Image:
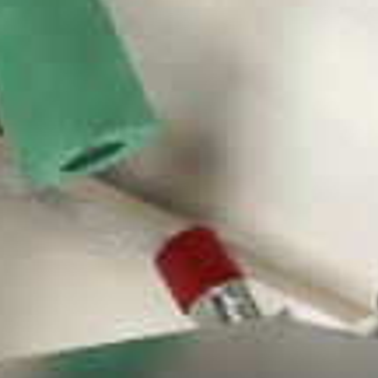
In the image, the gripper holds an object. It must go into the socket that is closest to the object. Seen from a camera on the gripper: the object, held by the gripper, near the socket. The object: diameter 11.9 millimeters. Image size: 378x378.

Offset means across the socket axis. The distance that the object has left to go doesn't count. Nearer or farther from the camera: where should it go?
farther

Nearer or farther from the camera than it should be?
nearer

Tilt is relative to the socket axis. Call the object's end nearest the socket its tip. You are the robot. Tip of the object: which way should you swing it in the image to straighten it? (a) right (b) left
a

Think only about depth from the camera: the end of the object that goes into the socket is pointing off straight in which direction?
Away from the camera

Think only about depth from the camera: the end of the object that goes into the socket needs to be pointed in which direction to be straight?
Toward the camera

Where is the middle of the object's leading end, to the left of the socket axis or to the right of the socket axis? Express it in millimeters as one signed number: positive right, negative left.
8.1

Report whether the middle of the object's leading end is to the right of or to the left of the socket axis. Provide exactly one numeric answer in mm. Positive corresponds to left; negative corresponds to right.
-8.1
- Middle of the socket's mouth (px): (93, 157)
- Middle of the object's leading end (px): (179, 240)
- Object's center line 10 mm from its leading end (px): (210, 289)
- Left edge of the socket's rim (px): (61, 170)
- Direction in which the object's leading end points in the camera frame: [-0.47, -0.72, 0.52]
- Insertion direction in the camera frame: [-0.38, -0.88, 0.29]
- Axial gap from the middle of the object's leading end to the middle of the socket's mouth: 22.6 mm
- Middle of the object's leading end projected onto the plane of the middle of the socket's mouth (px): (126, 120)
